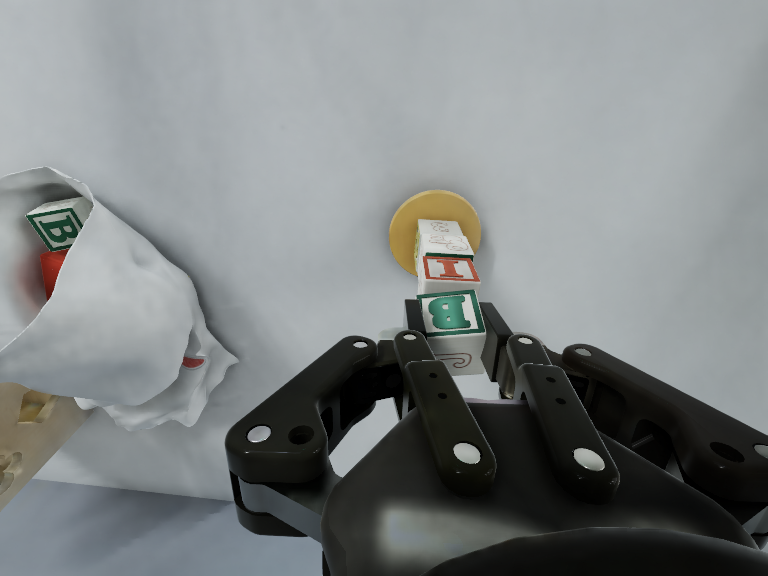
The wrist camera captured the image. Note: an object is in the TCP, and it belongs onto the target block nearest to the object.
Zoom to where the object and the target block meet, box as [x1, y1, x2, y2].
[380, 240, 500, 360]
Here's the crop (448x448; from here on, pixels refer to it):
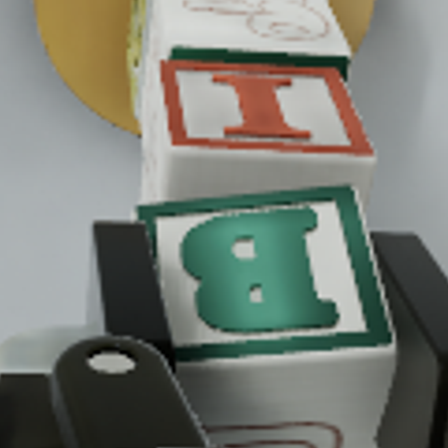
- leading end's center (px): (246, 270)
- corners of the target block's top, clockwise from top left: (166, 146), (381, 156), (344, 331), (146, 321)
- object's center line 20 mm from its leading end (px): (262, 377)
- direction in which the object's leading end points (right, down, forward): [0.03, -0.64, 0.77]

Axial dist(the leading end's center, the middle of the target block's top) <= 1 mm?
no
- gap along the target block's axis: 7 mm
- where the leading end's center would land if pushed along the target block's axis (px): (241, 244)
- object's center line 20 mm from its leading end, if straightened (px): (266, 357)
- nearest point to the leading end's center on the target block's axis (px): (265, 268)

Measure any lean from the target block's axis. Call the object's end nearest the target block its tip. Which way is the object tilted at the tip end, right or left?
Right

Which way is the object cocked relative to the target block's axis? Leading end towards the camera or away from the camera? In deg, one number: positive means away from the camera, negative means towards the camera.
-9.4

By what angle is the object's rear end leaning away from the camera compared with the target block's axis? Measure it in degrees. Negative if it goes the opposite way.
9.4

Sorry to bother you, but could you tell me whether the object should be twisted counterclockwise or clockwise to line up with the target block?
Clockwise

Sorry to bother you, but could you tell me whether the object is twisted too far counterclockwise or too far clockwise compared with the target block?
Counterclockwise

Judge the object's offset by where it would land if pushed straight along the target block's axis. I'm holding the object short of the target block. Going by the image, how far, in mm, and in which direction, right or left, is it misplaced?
3 mm, left

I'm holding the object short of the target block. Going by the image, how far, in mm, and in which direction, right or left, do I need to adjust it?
3 mm, right

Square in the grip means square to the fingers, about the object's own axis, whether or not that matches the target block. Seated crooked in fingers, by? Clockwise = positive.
-10.2°

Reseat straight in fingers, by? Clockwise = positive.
+10.2°

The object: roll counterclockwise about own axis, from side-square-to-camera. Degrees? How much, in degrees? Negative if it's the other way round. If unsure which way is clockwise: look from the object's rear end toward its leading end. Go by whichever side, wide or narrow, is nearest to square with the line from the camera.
-3.6
